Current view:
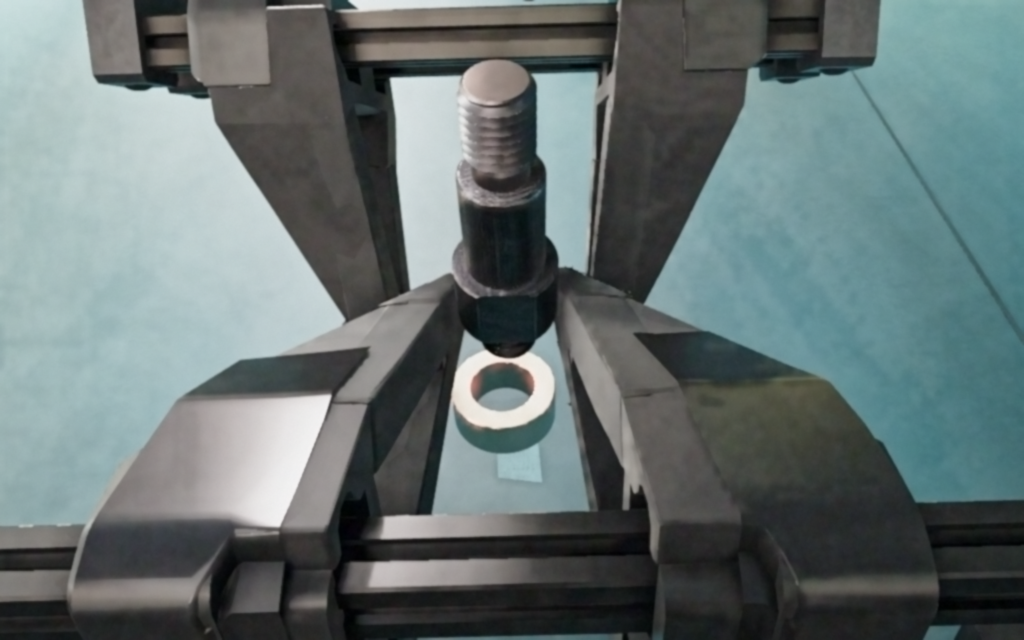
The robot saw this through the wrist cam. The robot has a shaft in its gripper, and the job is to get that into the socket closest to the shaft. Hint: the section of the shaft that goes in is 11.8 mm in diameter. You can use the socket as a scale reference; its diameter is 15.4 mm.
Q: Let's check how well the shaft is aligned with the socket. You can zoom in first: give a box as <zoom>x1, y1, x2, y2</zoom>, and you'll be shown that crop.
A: <zoom>270, 90, 710, 530</zoom>
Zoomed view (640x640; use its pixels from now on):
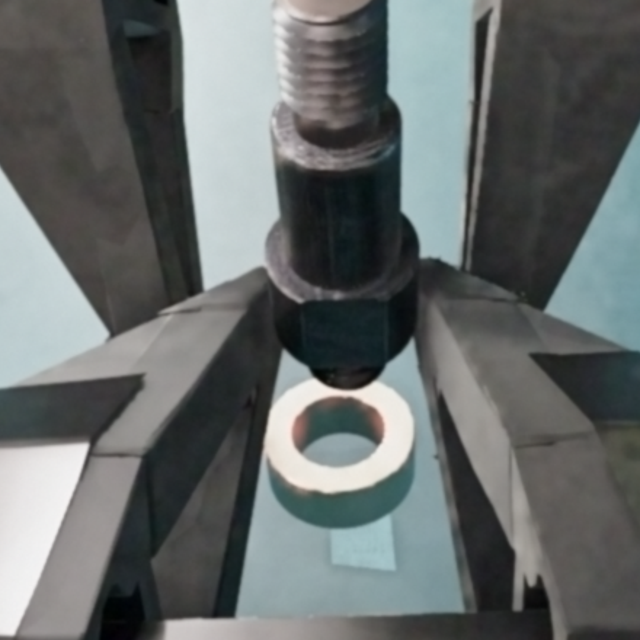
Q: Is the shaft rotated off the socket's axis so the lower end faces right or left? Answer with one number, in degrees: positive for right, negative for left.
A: -1
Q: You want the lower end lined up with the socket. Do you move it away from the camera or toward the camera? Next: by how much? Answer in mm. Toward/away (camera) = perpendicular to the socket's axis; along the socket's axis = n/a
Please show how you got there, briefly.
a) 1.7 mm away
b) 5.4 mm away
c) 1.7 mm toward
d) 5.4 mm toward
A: Lower end at (346, 362), socket at (338, 430)
Gap along the axis ≈ 21.7 mm
Pushed straight in, it lands at (353, 455)
Its miss has a component of 26.1 px toward the camera
Scale that way ≈ 4.79 px/mm
Offset = 26.1 / 4.79 = 5.4 mm
So: b
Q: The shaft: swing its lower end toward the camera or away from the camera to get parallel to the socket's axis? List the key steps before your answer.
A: If it were straight, the shaft would be seen about 43° from end-on
It's seen about 34° from end-on
Its top leans 43 - 34 = 9° toward the camera, so its lower end points away from the camera
So: Toward
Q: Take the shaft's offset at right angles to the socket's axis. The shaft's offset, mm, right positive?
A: 2.0 mm
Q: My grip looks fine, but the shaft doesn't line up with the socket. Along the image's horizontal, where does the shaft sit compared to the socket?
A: To the right of it.
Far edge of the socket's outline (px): (335, 395)
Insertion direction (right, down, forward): [0.05, 0.70, 0.71]
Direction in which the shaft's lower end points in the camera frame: [0.02, 0.58, 0.81]
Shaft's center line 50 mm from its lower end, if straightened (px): (324, 66)
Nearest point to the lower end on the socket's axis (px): (330, 337)
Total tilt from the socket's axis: 9°
